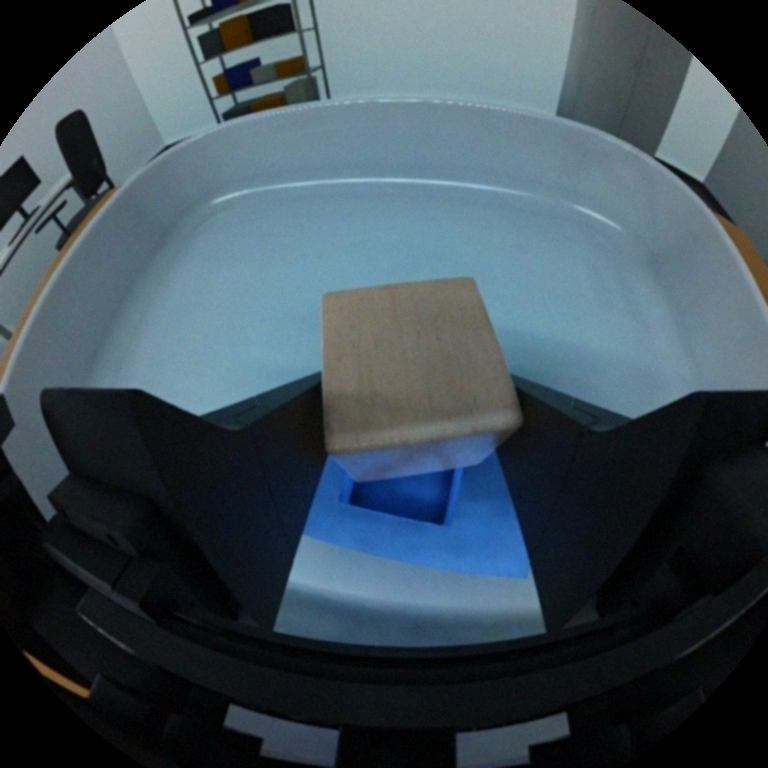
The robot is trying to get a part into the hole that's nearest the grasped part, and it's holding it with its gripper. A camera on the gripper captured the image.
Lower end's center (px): (409, 413)
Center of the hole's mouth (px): (406, 460)
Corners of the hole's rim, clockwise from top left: (366, 395), (471, 416), (451, 528), (337, 503)
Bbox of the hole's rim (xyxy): [337, 395, 471, 528]
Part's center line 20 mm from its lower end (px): (410, 391)
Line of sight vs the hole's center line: 9°
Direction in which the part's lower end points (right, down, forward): [0.05, 0.44, 0.90]
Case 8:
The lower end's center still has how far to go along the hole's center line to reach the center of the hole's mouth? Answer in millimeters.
Can't tell exactly from nearly end-on: about 16 to 31 mm. A look from the side would settle it.
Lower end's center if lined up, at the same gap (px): (406, 449)
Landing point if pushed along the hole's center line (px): (408, 431)
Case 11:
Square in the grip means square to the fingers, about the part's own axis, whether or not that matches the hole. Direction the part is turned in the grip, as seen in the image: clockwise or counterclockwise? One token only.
counterclockwise
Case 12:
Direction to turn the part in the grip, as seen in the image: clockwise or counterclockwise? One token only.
clockwise
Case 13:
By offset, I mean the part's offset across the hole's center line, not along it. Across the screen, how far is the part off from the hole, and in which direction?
1.1 mm to the right
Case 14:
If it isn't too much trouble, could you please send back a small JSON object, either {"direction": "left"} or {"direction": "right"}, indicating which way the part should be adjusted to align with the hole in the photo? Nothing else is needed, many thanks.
{"direction": "left"}
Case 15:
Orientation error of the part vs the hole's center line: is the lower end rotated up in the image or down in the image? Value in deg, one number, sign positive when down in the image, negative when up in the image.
3
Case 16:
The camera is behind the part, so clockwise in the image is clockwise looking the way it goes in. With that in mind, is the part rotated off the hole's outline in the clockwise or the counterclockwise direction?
It's rotated off in the counterclockwise direction.
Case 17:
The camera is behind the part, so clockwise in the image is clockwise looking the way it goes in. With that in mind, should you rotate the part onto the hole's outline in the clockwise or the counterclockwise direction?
Rotate it in the clockwise direction.
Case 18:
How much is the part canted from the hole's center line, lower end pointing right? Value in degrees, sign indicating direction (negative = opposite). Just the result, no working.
-1
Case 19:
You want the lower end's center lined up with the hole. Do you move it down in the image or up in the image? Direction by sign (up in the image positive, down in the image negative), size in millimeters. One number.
-13.3
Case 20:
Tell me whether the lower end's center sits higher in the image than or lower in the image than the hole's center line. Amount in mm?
13.3 mm higher
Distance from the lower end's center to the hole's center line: 13.3 mm
